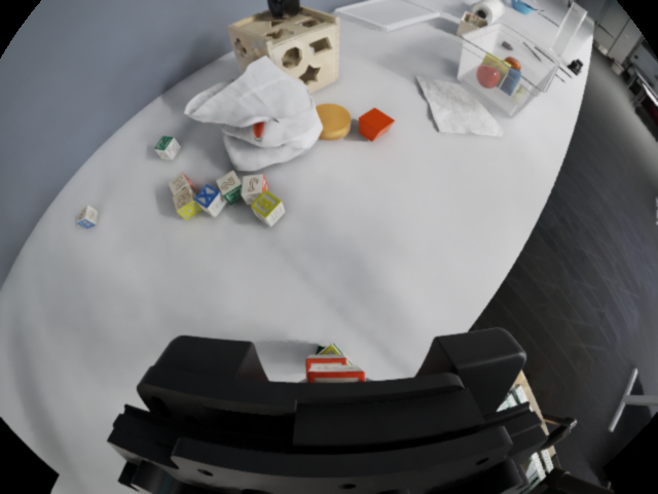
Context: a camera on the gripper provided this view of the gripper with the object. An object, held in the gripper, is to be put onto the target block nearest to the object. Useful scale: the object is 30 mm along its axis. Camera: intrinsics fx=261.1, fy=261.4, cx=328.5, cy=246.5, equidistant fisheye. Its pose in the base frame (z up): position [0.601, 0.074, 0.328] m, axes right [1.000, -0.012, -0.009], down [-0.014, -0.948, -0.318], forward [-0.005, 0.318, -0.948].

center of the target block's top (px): (326, 378)
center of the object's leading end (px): (335, 387)
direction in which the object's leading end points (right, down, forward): [0.00, 0.32, 0.95]

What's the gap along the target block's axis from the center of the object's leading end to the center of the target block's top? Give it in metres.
Unclear when looking along the axis: probably 0.0210 to 0.0420 m. A side view would settle it.
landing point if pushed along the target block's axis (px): (334, 380)

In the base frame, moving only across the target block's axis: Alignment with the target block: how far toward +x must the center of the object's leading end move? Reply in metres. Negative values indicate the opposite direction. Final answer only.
-0.0057

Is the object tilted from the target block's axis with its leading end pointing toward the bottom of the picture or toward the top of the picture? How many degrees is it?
Can't tell exactly from this view: somewhere between 21° up and 13° down. I'd look again from closer, or from another side.

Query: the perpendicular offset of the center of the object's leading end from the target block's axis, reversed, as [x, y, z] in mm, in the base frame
[-5.7, 1.8, 0.0]

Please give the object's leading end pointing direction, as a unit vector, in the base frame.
[-0.01, -0.01, -1.00]

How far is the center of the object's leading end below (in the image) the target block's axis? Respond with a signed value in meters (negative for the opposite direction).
0.0017

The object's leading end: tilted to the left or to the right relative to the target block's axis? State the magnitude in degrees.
Can't tell exactly from this view: somewhere between 17° left and 17° right. A closer look or another angle would help.
